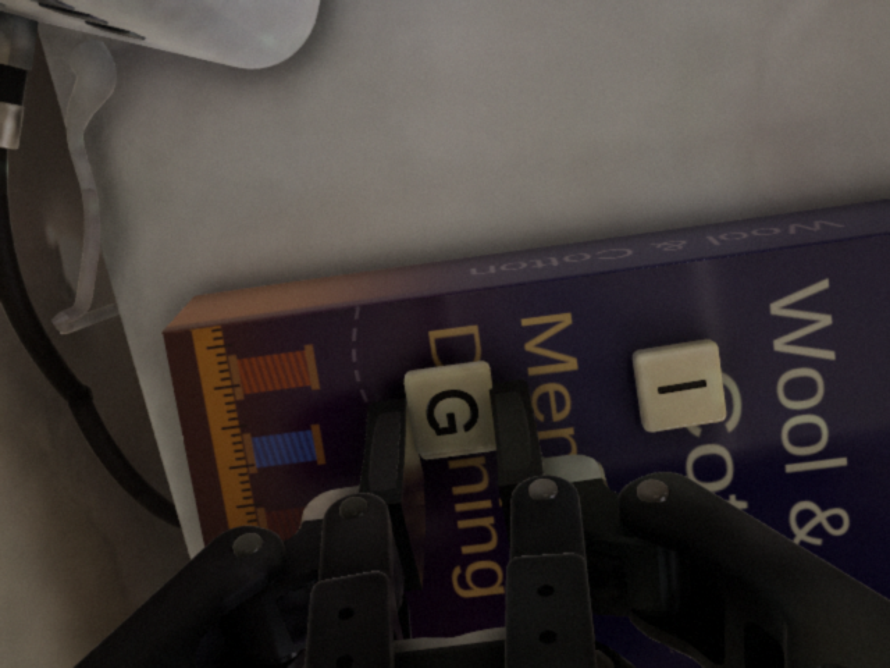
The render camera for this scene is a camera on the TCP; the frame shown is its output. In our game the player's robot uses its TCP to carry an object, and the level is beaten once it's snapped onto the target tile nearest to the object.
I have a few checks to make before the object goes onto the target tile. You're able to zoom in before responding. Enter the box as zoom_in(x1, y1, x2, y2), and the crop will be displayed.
zoom_in(340, 310, 540, 510)
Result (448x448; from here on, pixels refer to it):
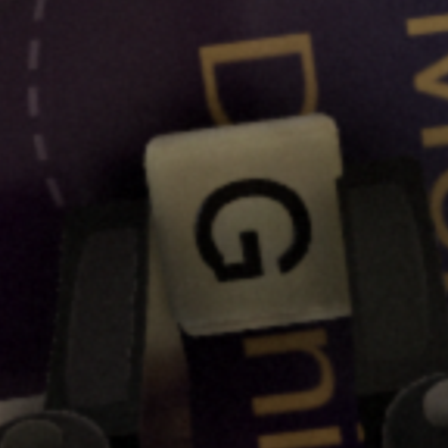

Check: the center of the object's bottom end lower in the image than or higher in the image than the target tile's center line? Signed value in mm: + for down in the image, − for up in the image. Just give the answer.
-4.3

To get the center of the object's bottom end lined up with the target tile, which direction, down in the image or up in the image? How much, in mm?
4.3 mm down

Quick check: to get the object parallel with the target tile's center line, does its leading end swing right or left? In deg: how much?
1.2° right
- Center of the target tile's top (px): (258,240)
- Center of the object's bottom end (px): (252,213)
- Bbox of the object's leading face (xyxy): [144, 110, 359, 314]
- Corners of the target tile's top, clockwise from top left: (152,162), (336,137), (362,317), (180,341)
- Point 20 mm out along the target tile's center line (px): (252,294)
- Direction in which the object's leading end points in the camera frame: [0.02, -0.26, 0.97]

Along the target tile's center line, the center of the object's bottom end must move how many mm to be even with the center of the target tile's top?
Can't tell exactly from nearly end-on: roughly 0 to 13 mm. A look from the side would help.
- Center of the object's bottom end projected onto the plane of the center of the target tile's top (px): (254,200)
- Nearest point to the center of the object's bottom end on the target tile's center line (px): (256,255)
